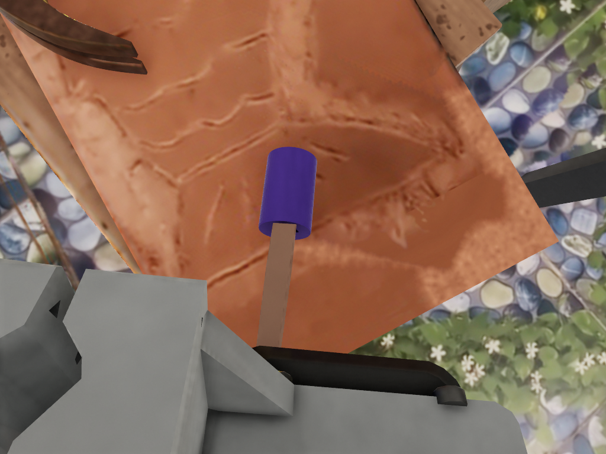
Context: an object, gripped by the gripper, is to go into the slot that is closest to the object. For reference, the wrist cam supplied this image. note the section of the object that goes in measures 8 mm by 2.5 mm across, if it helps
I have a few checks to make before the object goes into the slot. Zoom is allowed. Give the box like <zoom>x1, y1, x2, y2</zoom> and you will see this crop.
<zoom>210, 200, 350, 340</zoom>
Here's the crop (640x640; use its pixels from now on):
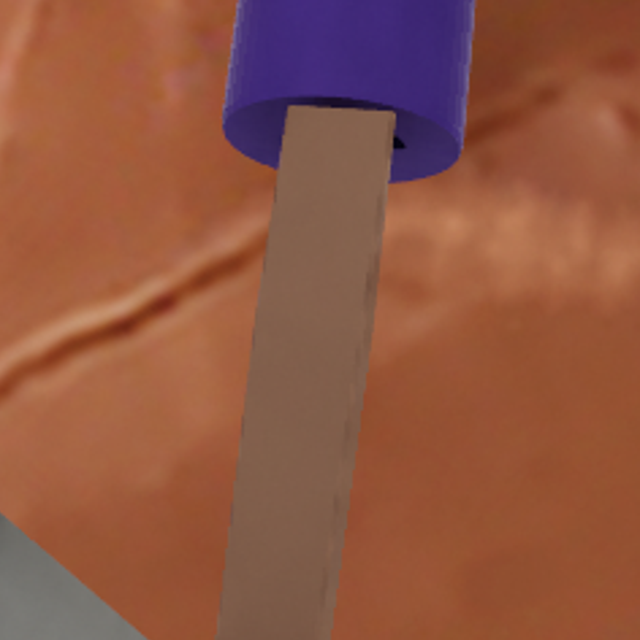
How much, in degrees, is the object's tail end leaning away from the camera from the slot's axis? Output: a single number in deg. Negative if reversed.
10
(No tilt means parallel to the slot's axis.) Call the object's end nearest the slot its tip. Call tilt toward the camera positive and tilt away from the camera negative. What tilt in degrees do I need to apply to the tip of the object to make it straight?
-10°
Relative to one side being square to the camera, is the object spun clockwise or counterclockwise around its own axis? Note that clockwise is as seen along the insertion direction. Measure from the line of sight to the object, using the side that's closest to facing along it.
Counterclockwise
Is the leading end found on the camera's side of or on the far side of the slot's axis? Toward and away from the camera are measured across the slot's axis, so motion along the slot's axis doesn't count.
Camera's side
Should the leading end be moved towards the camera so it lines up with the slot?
No
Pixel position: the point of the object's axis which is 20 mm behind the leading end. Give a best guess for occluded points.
(304, 392)
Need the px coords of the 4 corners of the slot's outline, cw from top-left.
(274, 135), (390, 129), (408, 148), (294, 154)
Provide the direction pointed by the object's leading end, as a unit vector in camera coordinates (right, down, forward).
[0.12, -0.97, 0.20]
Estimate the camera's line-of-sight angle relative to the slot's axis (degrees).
69
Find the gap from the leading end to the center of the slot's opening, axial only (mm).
0.7
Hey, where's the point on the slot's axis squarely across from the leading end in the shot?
(340, 151)
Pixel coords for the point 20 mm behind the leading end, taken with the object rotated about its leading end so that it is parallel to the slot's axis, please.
(311, 385)
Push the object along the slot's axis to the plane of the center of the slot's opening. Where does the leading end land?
(342, 100)
